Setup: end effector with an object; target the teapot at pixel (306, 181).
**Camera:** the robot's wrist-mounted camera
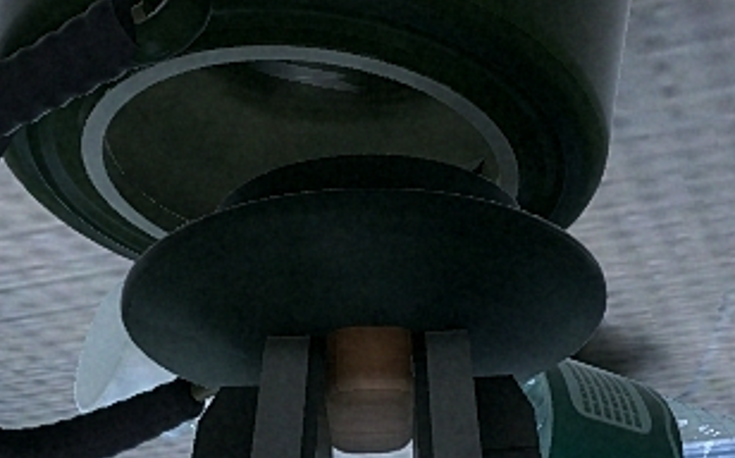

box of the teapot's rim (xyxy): [101, 60, 500, 271]
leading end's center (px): (370, 235)
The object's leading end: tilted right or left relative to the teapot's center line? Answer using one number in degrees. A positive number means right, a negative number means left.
-4
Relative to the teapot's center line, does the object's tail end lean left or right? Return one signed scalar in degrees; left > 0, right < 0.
-4
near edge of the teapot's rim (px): (311, 61)
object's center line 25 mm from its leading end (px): (371, 414)
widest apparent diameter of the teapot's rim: 402 px
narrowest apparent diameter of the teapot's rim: 209 px
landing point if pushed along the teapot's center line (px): (374, 182)
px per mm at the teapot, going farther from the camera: 3.8
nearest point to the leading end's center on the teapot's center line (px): (300, 235)
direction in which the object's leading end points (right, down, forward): [-0.07, -0.85, 0.52]
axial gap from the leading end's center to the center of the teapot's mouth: 9 mm
